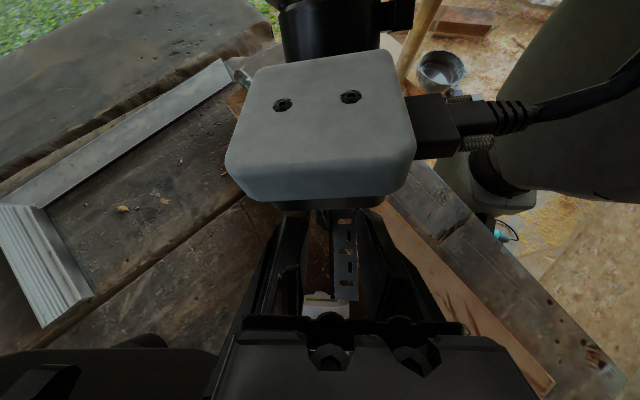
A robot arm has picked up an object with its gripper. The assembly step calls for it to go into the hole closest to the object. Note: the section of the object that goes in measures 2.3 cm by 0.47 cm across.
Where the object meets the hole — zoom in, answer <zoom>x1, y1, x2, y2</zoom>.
<zoom>290, 160, 440, 310</zoom>
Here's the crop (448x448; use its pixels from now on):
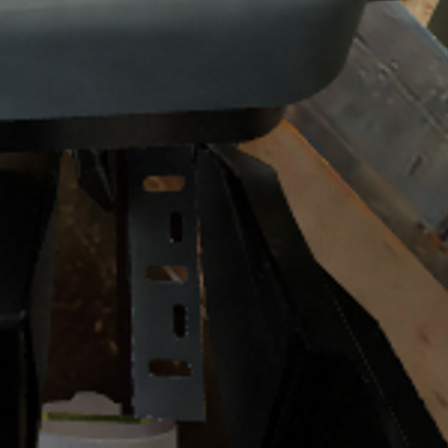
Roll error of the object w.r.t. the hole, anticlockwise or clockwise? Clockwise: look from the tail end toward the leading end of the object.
clockwise
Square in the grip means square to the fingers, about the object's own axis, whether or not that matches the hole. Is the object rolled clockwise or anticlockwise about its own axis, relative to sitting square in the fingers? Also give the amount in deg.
5 degrees clockwise
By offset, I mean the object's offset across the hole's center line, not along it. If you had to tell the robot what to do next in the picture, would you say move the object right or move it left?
I'd say move it left.
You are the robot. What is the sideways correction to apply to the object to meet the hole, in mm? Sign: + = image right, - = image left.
-18.5 mm
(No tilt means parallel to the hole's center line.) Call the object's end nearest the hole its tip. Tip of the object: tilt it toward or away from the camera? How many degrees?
Toward, 5°
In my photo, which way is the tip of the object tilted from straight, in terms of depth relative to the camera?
Away from the camera
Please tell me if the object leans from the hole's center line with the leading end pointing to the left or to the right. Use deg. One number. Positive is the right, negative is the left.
3
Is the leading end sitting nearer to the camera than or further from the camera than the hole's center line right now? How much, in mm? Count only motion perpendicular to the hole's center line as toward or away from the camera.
Can't tell exactly from this view: probably between 17.0 mm nearer and 2.0 mm nearer. A closer look or another angle would help.
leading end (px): [162, 416]
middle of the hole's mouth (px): [95, 418]
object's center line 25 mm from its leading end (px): [159, 320]
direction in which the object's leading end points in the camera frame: [0.01, 0.99, -0.16]
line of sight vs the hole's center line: 78 degrees
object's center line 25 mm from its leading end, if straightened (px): [164, 320]
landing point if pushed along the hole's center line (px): [162, 427]
